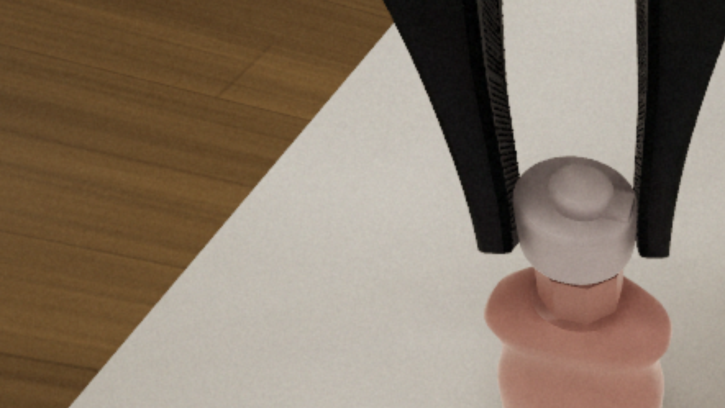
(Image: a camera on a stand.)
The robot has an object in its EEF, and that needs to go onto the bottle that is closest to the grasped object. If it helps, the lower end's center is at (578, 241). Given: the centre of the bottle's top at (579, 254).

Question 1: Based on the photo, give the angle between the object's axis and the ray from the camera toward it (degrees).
39°
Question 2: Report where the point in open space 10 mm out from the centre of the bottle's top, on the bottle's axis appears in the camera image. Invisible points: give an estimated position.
(579, 223)
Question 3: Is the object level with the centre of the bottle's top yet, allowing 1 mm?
yes
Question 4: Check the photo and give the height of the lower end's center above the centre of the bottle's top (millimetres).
1.0 mm
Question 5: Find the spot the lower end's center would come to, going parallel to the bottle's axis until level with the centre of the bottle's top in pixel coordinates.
(578, 244)
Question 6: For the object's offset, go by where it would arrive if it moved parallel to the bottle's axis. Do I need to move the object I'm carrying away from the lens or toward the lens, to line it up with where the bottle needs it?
I need to move it toward the lens.
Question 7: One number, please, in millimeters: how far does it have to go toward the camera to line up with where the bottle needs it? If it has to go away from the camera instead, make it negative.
+3.1 mm
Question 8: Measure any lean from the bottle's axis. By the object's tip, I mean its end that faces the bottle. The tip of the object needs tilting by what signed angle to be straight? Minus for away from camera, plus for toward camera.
+3°
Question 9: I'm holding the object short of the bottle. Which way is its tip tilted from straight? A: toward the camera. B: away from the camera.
B
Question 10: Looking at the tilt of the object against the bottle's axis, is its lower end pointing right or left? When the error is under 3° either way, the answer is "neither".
neither
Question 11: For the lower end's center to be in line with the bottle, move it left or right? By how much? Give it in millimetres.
right, 0.2 mm
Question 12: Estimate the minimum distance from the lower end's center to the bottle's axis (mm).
3.1 mm
